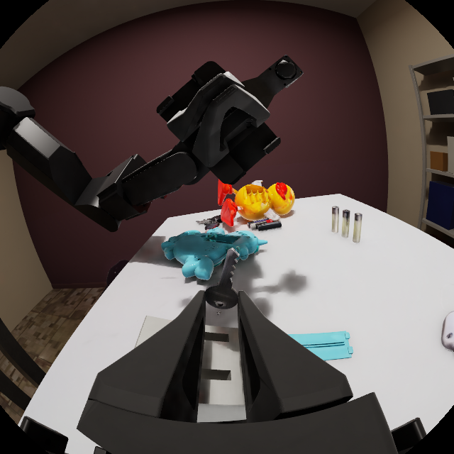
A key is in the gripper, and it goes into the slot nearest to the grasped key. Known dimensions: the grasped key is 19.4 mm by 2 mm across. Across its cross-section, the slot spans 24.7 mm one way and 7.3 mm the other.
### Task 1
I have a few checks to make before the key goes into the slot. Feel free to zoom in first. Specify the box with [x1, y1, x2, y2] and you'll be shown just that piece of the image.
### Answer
[120, 180, 300, 360]
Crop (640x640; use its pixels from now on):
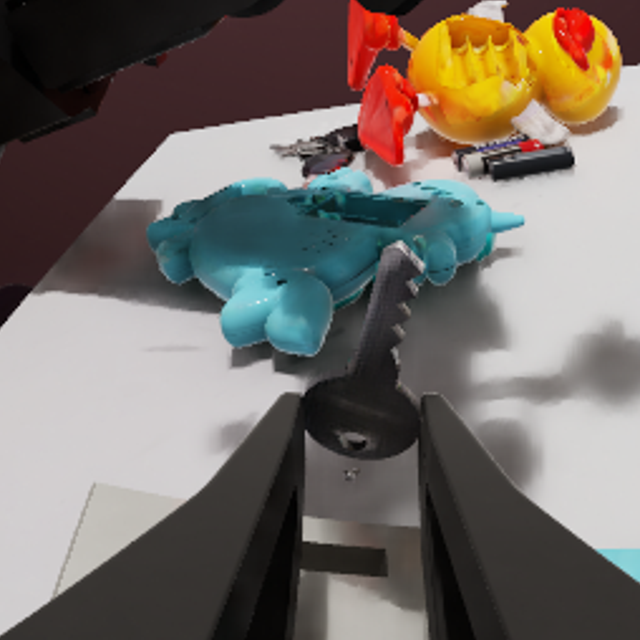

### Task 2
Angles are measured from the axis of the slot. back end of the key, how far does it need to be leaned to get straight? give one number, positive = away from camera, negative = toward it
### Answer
+5.9°

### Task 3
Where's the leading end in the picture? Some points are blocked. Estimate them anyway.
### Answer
x=350, y=452

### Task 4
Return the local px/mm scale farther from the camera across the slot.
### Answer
4.0

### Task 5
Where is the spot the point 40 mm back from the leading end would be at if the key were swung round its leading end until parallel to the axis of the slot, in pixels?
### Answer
x=395, y=242

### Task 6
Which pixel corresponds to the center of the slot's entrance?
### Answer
x=323, y=557

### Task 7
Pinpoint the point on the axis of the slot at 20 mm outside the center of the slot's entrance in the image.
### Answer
x=338, y=491

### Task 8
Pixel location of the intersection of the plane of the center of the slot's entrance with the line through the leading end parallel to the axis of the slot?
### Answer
x=326, y=558

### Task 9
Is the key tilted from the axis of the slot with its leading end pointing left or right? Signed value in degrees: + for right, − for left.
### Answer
-1.4

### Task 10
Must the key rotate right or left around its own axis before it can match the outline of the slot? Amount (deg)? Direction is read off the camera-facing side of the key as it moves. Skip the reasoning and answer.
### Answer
right, 9.1°

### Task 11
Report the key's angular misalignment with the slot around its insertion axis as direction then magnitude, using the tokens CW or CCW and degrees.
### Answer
CW 9.1

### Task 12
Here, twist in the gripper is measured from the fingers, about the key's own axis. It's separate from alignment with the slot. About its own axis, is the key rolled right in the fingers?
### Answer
no

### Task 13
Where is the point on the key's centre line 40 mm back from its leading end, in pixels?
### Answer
x=399, y=259

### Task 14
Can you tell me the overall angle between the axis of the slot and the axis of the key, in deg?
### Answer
6.1°
